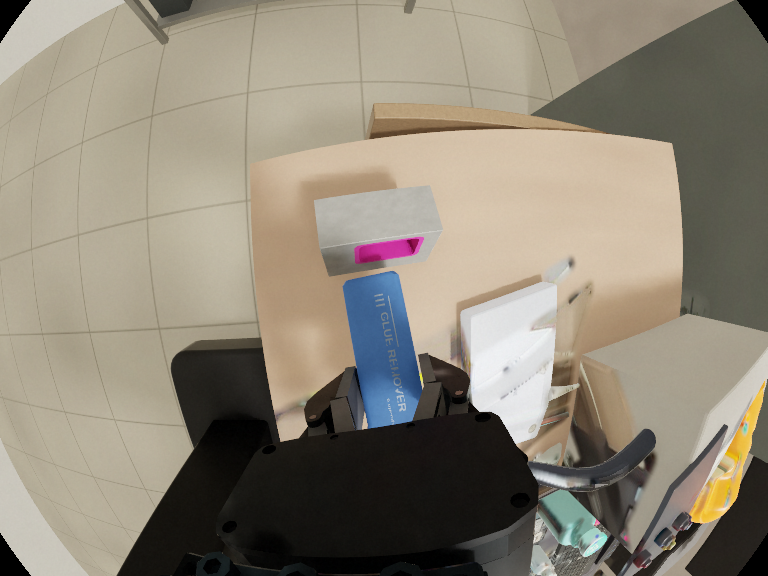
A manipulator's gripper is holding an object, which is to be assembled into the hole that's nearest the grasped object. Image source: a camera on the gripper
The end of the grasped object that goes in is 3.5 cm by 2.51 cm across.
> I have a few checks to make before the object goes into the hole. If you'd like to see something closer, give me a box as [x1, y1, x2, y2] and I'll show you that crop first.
[230, 160, 510, 440]
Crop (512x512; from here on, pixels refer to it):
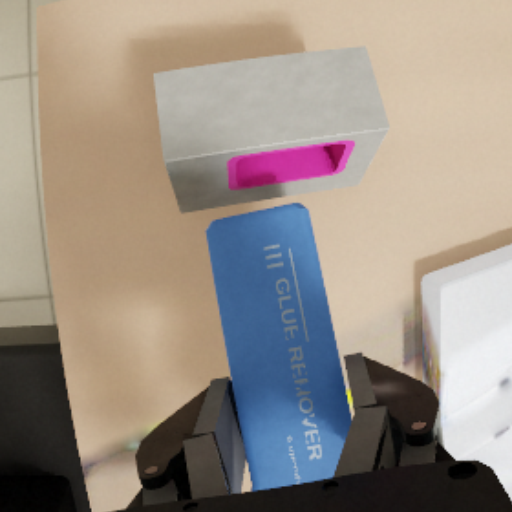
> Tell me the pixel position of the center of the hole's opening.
(289, 166)
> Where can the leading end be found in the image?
(259, 219)
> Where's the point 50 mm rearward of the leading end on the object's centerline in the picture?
(286, 362)
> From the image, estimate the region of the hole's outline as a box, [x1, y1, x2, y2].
[236, 142, 348, 188]
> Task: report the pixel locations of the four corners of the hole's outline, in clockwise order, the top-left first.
(236, 158), (348, 142), (335, 172), (236, 188)
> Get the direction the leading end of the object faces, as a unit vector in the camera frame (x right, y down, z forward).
[-0.19, -0.95, 0.24]
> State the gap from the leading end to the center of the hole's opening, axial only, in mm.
15 mm
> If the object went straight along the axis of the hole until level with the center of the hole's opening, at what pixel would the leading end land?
(251, 178)
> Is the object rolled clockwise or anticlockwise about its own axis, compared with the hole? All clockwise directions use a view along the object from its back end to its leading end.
anticlockwise
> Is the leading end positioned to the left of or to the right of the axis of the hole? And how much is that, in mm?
left, 14 mm
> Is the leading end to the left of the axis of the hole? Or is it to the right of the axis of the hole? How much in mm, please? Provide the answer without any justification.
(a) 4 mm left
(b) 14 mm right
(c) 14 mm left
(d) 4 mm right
c
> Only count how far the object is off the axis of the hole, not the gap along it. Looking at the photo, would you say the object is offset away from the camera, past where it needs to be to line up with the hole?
Yes
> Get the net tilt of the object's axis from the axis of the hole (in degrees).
1°
